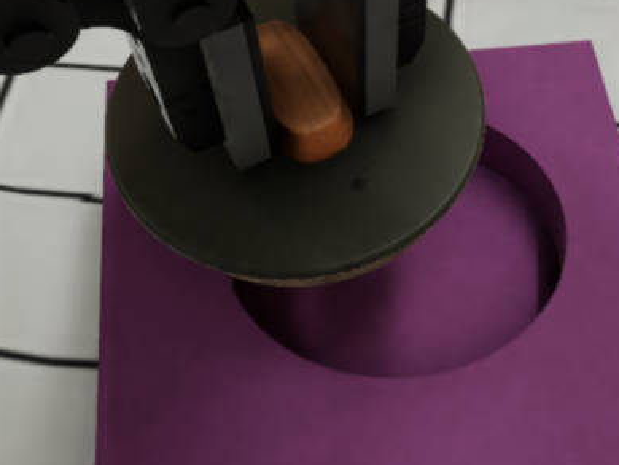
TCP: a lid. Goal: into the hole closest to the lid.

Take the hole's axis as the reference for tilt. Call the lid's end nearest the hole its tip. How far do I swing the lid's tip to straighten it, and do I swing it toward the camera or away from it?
6°, toward the camera

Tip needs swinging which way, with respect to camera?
Toward the camera.

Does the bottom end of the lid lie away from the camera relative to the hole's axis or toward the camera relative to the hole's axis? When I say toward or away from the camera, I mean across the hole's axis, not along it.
away

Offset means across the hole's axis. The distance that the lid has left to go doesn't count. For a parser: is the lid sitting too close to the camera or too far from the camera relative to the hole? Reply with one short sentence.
It is too far from the camera.

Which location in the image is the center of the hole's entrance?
(396, 229)

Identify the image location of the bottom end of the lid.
(305, 152)

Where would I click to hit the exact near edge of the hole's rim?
(413, 377)

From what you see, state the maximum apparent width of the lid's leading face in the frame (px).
316 px

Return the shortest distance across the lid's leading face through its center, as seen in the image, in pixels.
256 px

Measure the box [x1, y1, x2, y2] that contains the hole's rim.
[222, 104, 566, 377]

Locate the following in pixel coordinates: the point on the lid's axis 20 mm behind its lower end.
(289, 76)

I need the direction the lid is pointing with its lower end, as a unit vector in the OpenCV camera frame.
[-0.03, 0.47, 0.88]

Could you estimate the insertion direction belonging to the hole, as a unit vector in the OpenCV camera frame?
[-0.05, 0.56, 0.83]

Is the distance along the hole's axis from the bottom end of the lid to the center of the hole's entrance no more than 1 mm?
no

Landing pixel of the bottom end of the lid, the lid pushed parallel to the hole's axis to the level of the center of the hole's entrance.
(313, 211)
